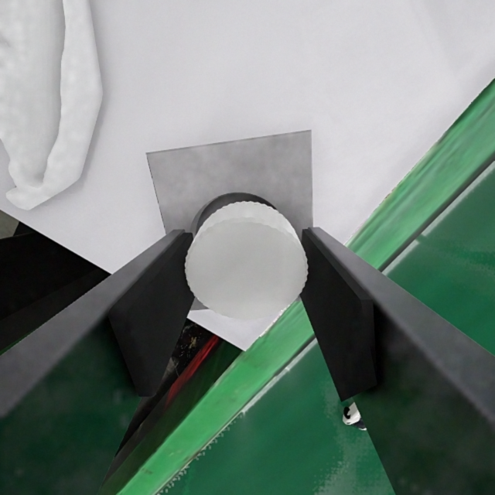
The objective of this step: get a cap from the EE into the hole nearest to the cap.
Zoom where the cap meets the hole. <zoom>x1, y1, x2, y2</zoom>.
<zoom>130, 120, 370, 360</zoom>
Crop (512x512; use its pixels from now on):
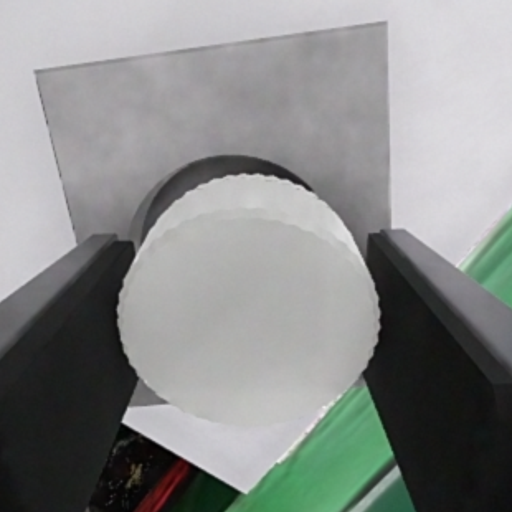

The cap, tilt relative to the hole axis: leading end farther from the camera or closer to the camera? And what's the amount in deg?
9° closer

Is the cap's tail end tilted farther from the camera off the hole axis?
yes
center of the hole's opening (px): (232, 267)
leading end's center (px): (249, 276)
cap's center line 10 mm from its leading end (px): (249, 305)
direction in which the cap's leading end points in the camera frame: [0.01, -0.46, 0.89]
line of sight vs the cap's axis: 28°
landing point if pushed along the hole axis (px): (250, 268)
